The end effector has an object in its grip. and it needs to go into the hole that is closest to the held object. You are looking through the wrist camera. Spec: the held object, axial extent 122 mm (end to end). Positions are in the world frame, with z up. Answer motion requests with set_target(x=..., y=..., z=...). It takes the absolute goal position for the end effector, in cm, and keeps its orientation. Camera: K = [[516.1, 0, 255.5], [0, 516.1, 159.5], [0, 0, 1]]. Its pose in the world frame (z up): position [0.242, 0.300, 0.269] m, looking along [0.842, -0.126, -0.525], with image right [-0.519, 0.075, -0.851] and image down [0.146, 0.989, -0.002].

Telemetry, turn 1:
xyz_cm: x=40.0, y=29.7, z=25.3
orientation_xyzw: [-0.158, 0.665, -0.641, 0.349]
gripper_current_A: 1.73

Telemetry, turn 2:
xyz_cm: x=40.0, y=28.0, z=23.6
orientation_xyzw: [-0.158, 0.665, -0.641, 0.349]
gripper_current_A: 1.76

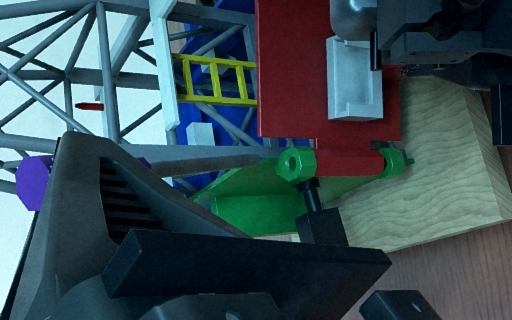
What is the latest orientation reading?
[-0.158, 0.665, -0.641, 0.349]
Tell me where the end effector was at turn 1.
x=40.0, y=29.7, z=25.3
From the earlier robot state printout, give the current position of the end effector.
x=40.0, y=28.0, z=23.6
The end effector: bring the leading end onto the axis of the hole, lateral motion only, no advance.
set_target(x=40.4, y=28.2, z=23.6)
